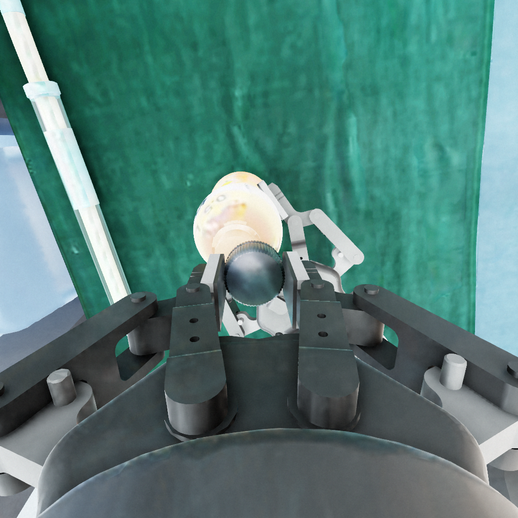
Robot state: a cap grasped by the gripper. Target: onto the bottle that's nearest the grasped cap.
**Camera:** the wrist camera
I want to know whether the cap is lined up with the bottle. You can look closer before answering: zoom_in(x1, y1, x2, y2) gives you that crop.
zoom_in(180, 190, 320, 330)
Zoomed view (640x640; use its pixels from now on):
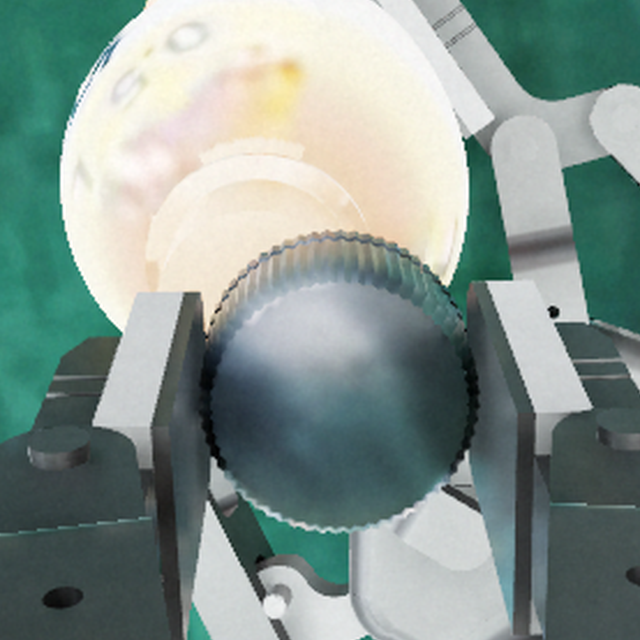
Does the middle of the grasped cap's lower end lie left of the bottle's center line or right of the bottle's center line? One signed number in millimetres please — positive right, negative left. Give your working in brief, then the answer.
Leading end at (336, 358), bottle at (256, 306)
Gap along the axis ≈ 18.3 mm
Pushed straight on, it lands at (333, 305)
Its miss has a component of 77.1 px right
Scale that way ≈ 8.03 px/mm
Offset = 77.1 / 8.03 = 9.6 mm
=> 9.6
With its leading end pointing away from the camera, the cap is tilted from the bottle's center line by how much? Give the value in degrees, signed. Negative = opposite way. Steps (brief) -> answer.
Leading end at (336, 358)
10 mm back along its center line: (338, 386)
If it were straight, that would be at (338, 392)
The difference has a component of 6.3 px toward the camera
At about 8.68 px/mm, that's 6.3 / 8.68 = 0.7 mm
Its back end leans asin(0.7 / 10) = 4° that way, so its leading end points away from the camera
=> 4
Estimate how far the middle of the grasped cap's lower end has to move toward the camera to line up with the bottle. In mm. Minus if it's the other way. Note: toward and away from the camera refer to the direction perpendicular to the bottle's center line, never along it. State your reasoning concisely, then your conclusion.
Leading end at (336, 358), bottle at (256, 306)
Gap along the axis ≈ 18.3 mm
Pushed straight on, it lands at (333, 305)
Its miss has a component of 2.9 px toward the camera
Scale that way ≈ 7.6 px/mm
Offset = 2.9 / 7.6 = 0.4 mm
=> -0.4
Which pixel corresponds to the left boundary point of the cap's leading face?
(203, 356)
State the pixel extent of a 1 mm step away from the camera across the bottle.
7.6
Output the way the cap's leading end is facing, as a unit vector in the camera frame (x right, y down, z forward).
[-0.04, -0.27, 0.96]
